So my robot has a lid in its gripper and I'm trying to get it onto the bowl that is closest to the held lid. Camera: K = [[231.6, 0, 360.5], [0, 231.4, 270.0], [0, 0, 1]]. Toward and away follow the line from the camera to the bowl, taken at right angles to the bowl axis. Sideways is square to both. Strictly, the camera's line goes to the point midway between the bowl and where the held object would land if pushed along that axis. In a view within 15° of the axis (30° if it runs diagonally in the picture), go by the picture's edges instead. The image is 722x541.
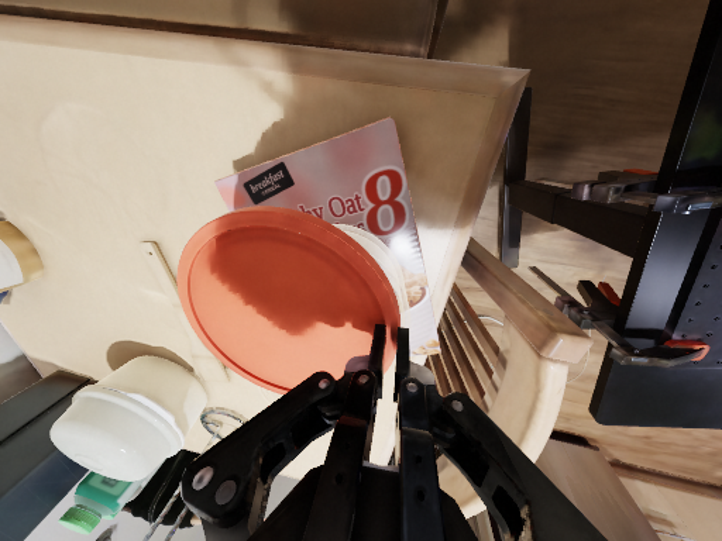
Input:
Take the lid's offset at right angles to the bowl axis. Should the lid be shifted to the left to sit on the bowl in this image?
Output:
No
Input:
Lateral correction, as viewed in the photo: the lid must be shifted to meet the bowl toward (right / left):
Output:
Right
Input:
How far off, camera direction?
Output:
14.5 mm too close to the camera.
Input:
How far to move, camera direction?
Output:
14.5 mm away from the camera.
